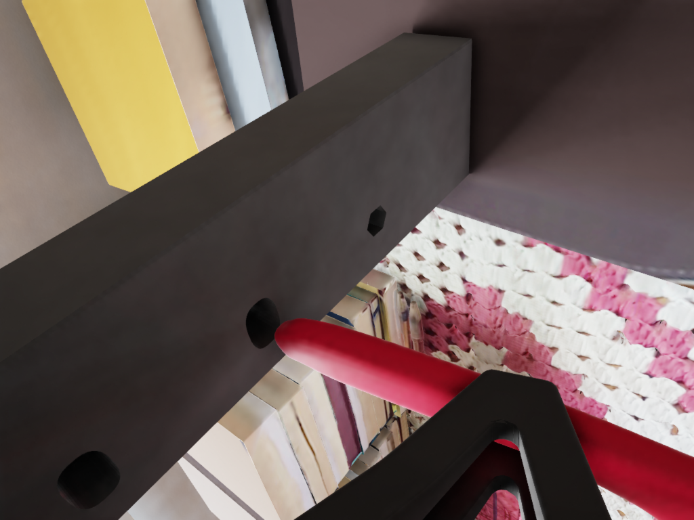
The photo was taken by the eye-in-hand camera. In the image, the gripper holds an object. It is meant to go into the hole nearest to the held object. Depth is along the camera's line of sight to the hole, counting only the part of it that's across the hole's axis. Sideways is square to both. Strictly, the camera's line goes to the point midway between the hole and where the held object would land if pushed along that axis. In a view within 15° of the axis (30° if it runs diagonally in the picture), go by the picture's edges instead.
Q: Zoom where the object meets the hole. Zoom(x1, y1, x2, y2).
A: zoom(190, 230, 480, 520)
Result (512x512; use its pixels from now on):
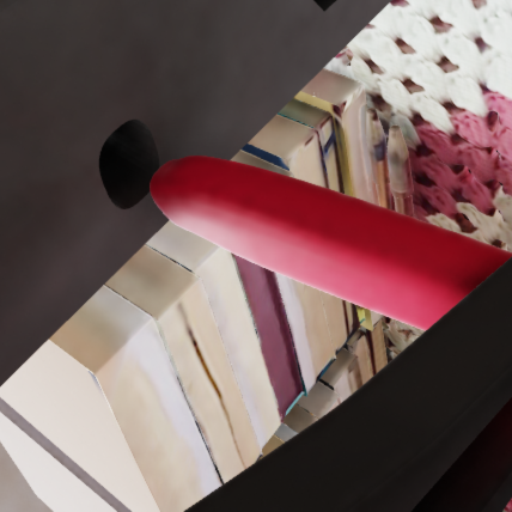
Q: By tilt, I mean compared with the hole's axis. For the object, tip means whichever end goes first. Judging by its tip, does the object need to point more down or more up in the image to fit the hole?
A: up
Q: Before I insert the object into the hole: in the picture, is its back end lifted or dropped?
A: Lifted
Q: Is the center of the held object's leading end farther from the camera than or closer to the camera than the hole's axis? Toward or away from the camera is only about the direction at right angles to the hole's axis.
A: Farther
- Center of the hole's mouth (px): (130, 165)
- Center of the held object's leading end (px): (158, 179)
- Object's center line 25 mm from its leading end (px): (279, 225)
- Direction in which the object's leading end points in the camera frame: [-0.81, -0.20, 0.55]
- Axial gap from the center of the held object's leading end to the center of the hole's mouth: 4.0 mm
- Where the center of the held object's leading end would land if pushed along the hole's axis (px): (142, 169)
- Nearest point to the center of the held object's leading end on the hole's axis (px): (146, 174)
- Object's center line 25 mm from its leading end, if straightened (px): (273, 246)
